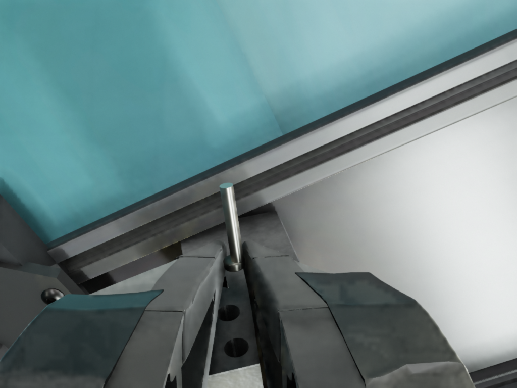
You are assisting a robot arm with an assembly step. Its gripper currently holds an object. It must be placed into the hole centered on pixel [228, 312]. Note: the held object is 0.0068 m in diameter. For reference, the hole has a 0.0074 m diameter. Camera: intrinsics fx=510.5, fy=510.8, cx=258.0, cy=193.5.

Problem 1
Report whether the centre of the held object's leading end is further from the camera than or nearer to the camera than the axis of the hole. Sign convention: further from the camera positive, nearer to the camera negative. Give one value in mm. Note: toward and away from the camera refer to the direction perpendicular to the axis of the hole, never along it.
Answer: +4.8
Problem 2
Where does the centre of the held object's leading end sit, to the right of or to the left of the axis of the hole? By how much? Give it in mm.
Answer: 4.4 mm right
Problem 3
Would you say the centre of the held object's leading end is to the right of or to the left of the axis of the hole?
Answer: right
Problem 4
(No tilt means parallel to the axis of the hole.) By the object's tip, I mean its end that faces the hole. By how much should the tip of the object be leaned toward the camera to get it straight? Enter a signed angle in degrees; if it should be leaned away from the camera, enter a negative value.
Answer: -7°
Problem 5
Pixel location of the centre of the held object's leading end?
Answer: (235, 266)
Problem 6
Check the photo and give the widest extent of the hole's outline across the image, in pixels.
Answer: 23
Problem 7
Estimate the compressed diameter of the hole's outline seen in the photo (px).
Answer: 16
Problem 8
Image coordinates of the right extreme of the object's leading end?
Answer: (245, 264)
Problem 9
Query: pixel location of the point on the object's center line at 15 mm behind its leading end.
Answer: (228, 224)
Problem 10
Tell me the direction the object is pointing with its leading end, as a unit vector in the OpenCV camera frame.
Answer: [0.11, 0.91, 0.40]
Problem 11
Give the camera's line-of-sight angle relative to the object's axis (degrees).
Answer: 58
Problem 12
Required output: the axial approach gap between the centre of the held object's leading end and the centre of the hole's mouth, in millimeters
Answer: 14.3
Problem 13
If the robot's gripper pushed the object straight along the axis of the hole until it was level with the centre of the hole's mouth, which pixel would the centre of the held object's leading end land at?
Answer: (240, 300)
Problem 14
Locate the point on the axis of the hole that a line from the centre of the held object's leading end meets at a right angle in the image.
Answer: (222, 278)
